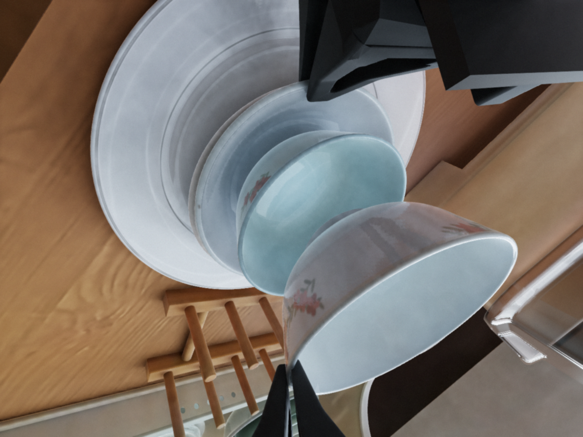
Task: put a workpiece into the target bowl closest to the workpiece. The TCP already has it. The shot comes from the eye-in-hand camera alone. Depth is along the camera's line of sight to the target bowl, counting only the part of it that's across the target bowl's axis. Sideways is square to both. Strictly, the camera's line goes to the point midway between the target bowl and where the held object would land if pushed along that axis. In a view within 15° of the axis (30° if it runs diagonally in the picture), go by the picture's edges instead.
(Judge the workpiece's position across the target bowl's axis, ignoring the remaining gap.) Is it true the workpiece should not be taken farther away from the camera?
Yes

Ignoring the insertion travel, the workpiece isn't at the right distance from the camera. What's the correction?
Bring it closer to the camera.

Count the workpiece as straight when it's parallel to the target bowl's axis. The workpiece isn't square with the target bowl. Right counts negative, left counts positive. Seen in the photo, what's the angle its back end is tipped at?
5.3°

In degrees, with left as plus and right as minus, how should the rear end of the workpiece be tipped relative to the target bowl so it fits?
-5.3°
